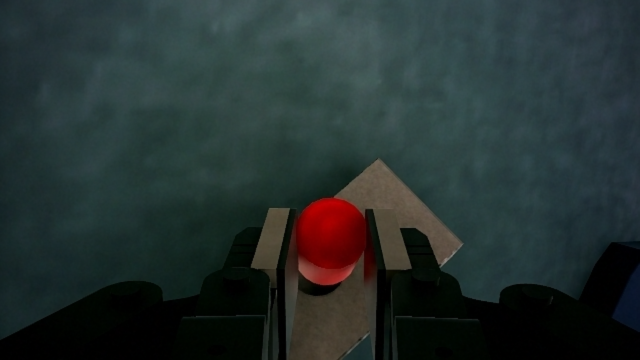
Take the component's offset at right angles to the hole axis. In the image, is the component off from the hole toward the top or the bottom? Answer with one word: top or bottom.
bottom
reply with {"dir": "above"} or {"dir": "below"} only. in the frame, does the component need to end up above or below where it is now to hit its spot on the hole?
{"dir": "above"}
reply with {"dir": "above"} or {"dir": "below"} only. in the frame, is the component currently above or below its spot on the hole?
{"dir": "below"}
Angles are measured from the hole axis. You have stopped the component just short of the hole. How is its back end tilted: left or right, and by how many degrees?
Right, 4°
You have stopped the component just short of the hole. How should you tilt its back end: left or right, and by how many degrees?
Left, 4°
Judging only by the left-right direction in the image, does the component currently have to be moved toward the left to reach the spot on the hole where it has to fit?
Yes
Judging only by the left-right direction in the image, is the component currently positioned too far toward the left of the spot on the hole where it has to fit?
No
